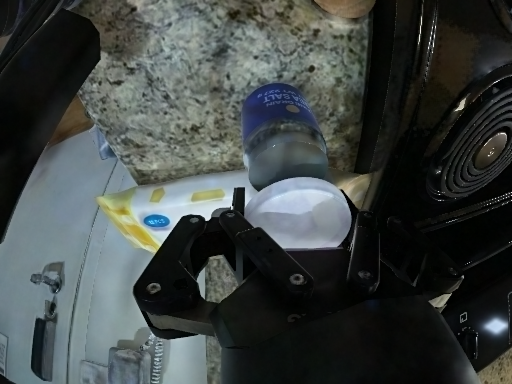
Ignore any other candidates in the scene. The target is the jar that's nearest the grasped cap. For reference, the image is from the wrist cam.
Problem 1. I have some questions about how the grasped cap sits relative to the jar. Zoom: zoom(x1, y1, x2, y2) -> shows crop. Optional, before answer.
zoom(220, 110, 400, 290)
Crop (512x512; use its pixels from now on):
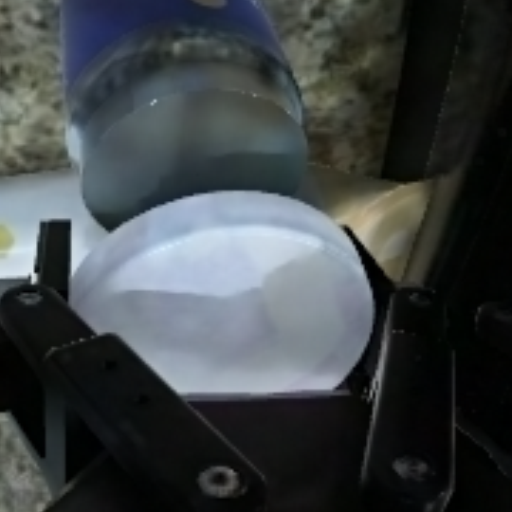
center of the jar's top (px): x=197, y=179
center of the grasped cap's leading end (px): x=214, y=313
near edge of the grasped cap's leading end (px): x=187, y=193
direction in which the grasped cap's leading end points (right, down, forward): [-0.02, -0.63, 0.77]
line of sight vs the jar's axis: 48°
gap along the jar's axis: 39 mm
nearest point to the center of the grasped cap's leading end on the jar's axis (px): x=227, y=311
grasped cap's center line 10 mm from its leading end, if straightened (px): x=223, y=354
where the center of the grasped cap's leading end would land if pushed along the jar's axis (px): x=186, y=181

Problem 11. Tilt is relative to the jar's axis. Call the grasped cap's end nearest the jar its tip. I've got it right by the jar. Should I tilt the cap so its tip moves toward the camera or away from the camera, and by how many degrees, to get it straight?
Tip toward the camera, 12°

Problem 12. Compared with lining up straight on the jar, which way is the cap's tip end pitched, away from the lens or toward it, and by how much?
Away from the lens, 12°
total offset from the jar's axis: 3 mm
